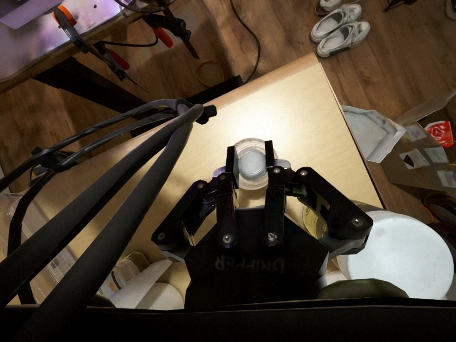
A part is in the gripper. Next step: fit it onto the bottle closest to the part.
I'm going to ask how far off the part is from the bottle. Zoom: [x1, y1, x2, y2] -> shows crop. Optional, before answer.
[200, 100, 300, 200]
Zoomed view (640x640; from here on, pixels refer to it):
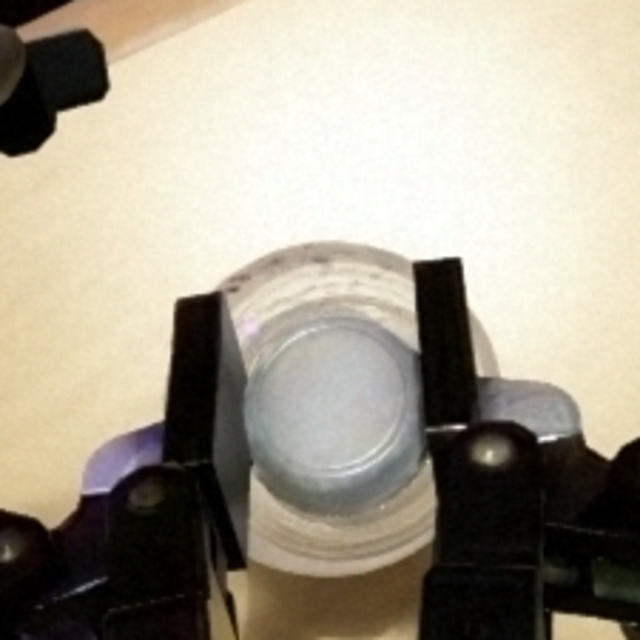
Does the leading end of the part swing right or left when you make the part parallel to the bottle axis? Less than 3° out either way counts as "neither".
left
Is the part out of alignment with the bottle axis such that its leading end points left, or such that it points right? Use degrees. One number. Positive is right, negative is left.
5.5
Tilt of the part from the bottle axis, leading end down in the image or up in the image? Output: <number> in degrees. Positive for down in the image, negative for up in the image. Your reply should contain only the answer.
15.3
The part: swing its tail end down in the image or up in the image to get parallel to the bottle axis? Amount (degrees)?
down, 15.3°
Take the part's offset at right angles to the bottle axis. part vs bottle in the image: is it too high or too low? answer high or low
low
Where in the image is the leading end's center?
(340, 420)
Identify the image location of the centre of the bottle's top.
(313, 399)
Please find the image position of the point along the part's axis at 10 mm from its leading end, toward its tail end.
(331, 401)
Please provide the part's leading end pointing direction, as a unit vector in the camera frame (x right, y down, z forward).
[0.23, 0.25, 0.94]
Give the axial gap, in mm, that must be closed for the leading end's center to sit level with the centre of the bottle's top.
Can't tell exactly from nearly end-on: roughly 0 to 13 mm. A side view would help.
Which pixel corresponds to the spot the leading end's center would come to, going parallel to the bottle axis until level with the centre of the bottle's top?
(341, 421)
